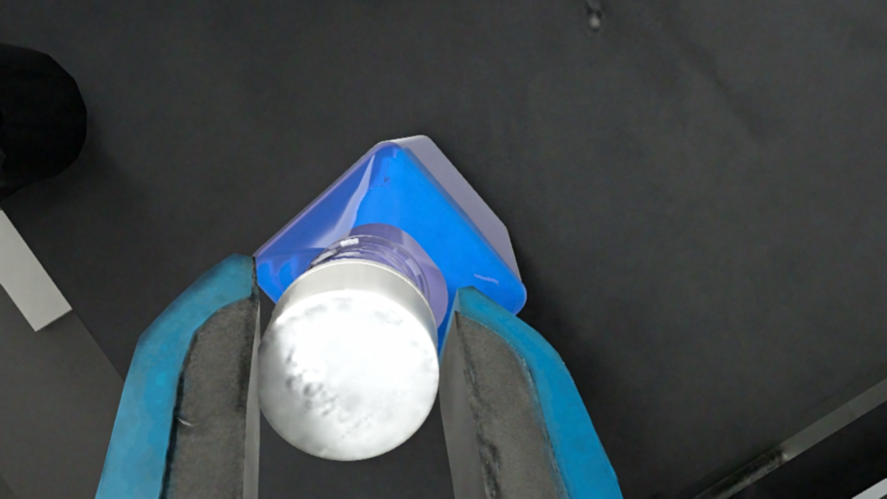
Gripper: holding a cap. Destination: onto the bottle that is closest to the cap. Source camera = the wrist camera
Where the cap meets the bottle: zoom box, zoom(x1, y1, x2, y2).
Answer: zoom(270, 199, 570, 499)
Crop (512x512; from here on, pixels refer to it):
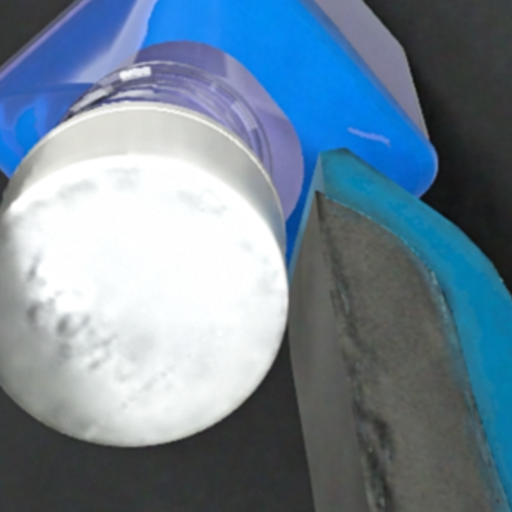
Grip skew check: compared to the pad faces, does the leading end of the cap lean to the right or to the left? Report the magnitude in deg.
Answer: 5° right
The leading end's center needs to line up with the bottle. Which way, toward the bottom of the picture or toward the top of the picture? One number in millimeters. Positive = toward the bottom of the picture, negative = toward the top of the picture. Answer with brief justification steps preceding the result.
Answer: Leading end at (142, 238), bottle at (136, 201)
Gap along the axis ≈ 16.8 mm
Pushed straight on, it lands at (162, 204)
Its miss has a component of 2.6 px toward the bottom of the picture
Scale that way ≈ 6.12 px/mm
Offset = 2.6 / 6.12 = 0.4 mm
Answer: -0.4
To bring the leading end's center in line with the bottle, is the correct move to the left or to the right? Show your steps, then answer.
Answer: Leading end at (142, 238), bottle at (136, 201)
Gap along the axis ≈ 16.8 mm
Pushed straight on, it lands at (162, 204)
Its miss has a component of 26.3 px to the right
Scale that way ≈ 6.3 px/mm
Offset = 26.3 / 6.3 = 4.2 mm
Answer: left
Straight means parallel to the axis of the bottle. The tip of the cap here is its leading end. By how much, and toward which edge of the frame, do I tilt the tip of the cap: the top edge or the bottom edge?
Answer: 3° toward the bottom edge
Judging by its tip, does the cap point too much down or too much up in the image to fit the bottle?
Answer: up
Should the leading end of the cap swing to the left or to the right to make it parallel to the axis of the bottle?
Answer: right
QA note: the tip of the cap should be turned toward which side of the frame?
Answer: Right
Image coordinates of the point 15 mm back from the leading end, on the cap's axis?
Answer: (134, 281)
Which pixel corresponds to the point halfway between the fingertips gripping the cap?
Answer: (149, 171)
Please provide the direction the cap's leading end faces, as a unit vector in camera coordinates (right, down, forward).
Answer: [-0.07, -0.24, 0.97]
